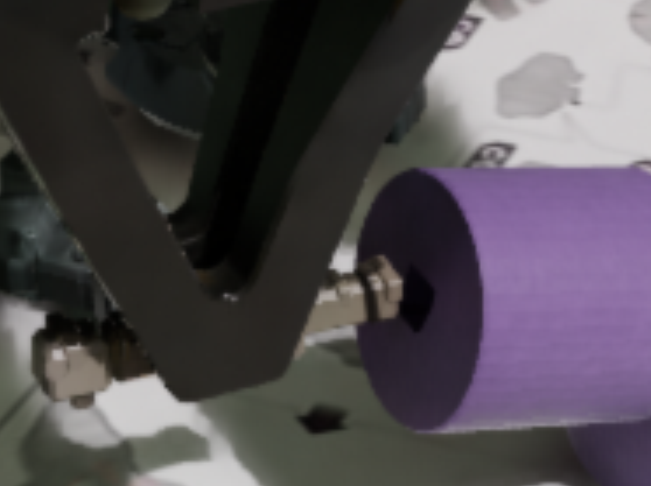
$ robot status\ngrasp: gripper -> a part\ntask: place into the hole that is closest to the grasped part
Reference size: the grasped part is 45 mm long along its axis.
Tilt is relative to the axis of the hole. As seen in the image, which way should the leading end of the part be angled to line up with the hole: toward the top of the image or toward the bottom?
bottom

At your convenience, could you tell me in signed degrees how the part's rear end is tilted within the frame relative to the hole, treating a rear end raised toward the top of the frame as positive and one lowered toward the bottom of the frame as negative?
-10°

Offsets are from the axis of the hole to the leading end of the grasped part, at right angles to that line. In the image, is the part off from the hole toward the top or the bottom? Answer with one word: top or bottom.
top

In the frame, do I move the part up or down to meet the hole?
down

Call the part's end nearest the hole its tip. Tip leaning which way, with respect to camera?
Toward the camera.

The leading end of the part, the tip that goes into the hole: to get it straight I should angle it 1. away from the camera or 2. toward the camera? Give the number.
1

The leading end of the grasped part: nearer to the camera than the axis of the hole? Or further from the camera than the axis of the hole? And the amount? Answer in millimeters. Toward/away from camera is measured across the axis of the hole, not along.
1.9 mm further
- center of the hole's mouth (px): (415, 301)
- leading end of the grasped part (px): (393, 288)
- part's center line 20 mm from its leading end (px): (238, 322)
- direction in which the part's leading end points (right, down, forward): [0.89, -0.22, 0.40]
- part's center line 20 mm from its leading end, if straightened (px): (246, 293)
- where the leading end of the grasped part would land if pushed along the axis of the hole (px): (407, 288)
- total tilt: 14°
